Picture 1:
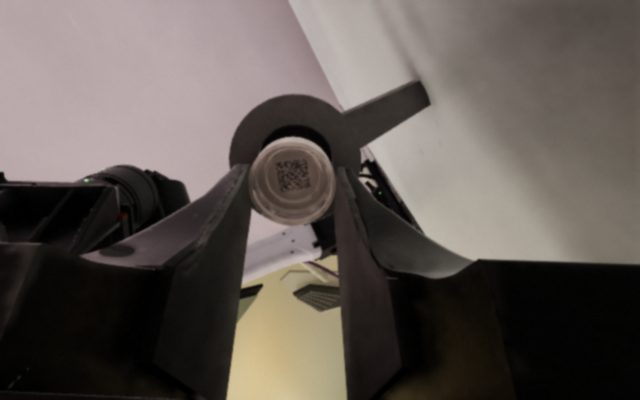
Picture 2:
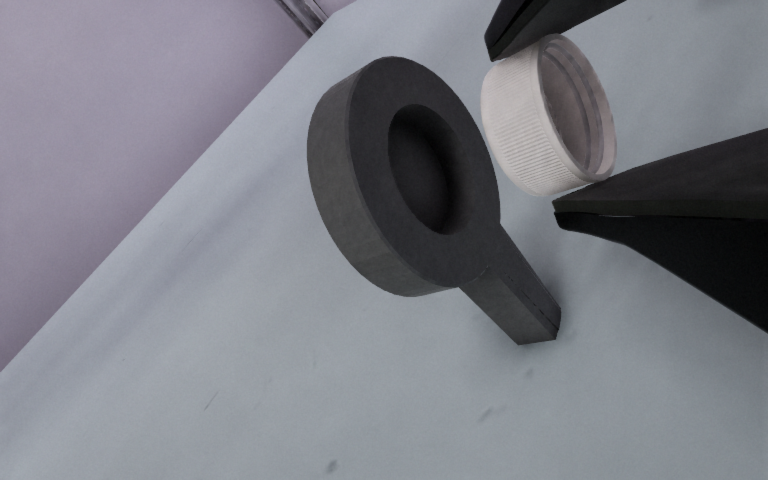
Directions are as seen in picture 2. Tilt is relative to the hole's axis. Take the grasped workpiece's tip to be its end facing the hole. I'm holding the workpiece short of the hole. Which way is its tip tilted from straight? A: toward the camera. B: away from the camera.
B

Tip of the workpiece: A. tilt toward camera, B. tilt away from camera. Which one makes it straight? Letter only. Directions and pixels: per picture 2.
A
